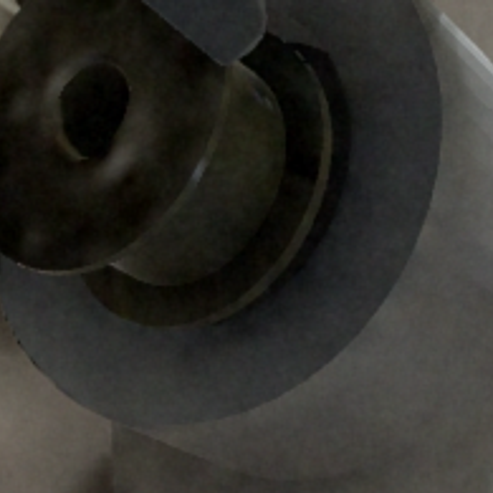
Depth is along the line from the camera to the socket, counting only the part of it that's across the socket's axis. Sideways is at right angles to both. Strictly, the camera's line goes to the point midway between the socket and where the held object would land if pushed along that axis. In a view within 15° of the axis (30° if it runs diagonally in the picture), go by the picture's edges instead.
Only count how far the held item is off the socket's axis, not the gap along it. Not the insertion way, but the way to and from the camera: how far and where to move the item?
2 mm farther from the camera
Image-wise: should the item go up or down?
Up
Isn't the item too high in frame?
No
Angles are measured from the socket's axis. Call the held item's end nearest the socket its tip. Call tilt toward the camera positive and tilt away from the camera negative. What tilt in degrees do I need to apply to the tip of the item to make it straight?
-8.0°
